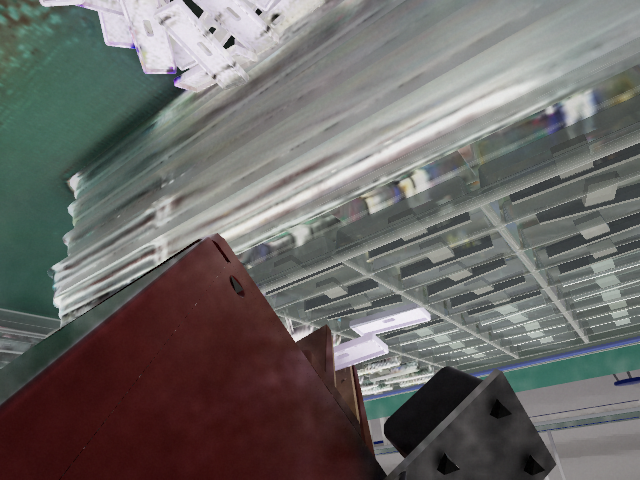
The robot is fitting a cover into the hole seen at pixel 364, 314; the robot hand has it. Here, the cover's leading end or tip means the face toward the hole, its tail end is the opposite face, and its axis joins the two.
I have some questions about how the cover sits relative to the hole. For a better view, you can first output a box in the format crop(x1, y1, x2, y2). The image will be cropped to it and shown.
crop(210, 150, 490, 430)
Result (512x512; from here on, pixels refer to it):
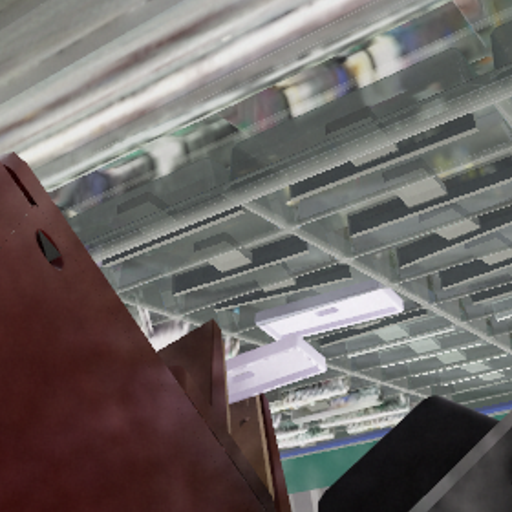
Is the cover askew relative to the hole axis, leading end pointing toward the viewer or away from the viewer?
Away
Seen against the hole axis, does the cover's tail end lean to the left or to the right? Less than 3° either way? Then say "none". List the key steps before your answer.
Leading end at (241, 370)
10 mm back along its center line: (241, 413)
If it were straight, that would be at (247, 417)
The difference has a component of 4.8 px to the left
At about 4.75 px/mm, that's 4.8 / 4.75 = 1.0 mm
Its tail end leans asin(1.0 / 10) = 6° that way, so its leading end points to the right
So: Left
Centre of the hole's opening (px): (282, 301)
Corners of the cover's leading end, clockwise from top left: (159, 382), (296, 332), (327, 357), (192, 404)
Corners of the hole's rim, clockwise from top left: (182, 316), (342, 263), (384, 286), (233, 333)
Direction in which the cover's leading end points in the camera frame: [0.03, -0.71, 0.71]
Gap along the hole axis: 14.4 mm
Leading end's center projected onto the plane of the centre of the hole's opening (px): (233, 307)
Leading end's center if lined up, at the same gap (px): (292, 364)
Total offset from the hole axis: 11.3 mm
